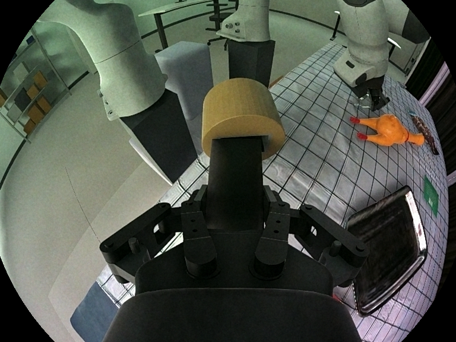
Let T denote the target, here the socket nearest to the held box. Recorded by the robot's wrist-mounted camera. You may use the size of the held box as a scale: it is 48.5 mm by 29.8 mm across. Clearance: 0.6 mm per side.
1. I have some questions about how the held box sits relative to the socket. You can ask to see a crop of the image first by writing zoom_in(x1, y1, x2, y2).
zoom_in(140, 60, 300, 220)
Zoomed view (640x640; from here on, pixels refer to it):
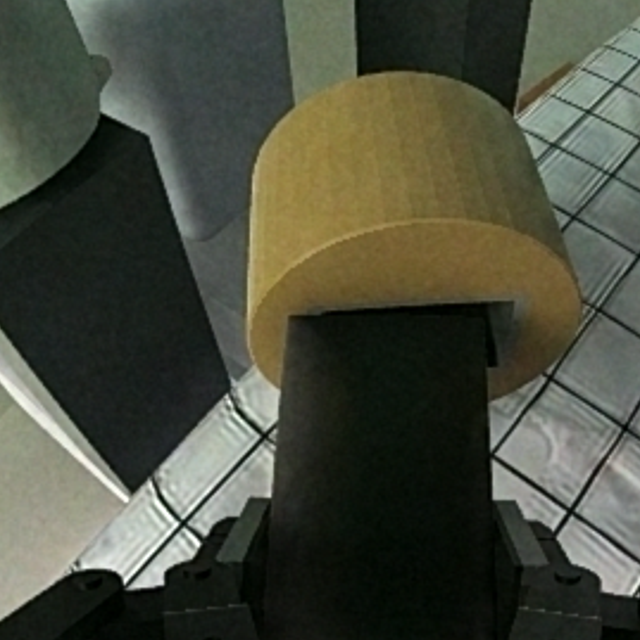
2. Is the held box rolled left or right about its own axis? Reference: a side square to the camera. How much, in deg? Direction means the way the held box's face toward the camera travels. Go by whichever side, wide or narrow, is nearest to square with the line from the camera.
left, 0.5°
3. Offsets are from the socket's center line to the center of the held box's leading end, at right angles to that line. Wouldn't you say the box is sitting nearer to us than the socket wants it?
Yes
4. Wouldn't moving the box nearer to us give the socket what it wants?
No
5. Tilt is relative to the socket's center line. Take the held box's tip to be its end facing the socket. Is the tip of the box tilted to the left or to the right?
The tip is tilted to the right.
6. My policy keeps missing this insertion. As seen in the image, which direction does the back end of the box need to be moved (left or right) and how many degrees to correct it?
Right, 5.7 degrees
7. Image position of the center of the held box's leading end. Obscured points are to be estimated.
[386, 346]
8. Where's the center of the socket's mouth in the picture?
[417, 340]
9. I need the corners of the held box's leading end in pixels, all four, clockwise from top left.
[286, 312], [485, 313], [472, 377], [300, 375]
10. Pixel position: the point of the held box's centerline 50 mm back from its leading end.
[383, 529]
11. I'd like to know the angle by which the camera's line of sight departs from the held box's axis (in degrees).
55.6°
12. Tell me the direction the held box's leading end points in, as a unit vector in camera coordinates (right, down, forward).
[0.04, -0.90, 0.44]
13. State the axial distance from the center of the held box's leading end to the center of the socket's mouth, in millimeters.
3.0 mm
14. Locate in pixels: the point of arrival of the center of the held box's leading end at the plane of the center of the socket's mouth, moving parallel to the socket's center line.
[385, 337]
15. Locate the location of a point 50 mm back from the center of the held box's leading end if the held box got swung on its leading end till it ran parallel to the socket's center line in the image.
[405, 528]
